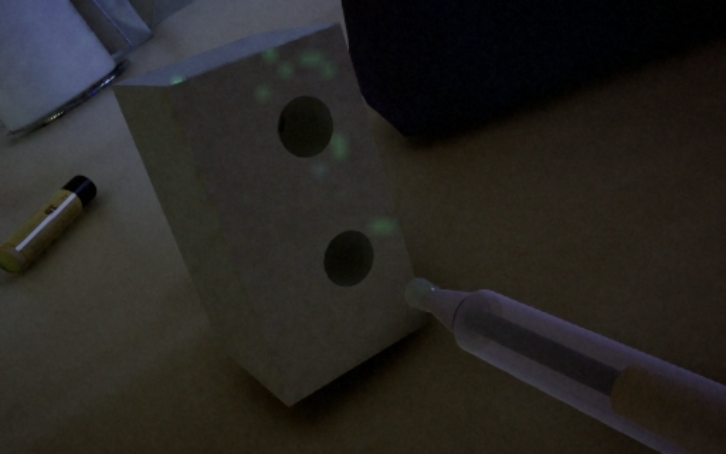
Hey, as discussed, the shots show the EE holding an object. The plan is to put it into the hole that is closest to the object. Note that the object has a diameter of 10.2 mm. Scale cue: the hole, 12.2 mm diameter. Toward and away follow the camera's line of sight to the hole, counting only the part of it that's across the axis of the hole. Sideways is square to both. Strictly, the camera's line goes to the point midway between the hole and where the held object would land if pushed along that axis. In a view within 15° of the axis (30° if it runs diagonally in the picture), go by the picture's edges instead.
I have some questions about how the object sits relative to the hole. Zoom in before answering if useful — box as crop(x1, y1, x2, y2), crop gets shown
crop(210, 0, 650, 440)
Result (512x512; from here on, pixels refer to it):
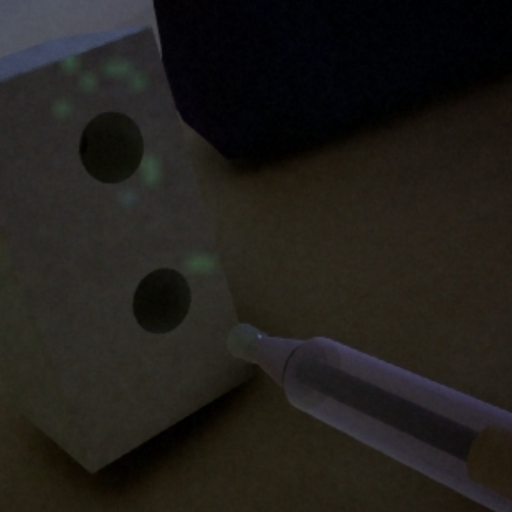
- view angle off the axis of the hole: 32.5°
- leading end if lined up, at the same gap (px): (261, 341)
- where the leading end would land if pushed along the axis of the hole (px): (144, 299)
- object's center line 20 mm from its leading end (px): (333, 382)
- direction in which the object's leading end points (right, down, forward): [-0.55, -0.21, 0.81]
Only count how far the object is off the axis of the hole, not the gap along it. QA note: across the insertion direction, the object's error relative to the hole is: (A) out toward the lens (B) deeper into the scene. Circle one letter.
A
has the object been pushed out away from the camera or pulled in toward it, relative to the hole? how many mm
pulled in toward the camera, 3.8 mm
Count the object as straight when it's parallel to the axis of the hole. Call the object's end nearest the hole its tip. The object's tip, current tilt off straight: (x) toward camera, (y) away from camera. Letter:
x
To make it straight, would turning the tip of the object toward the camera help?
No
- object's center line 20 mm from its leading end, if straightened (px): (329, 376)
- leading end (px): (241, 339)
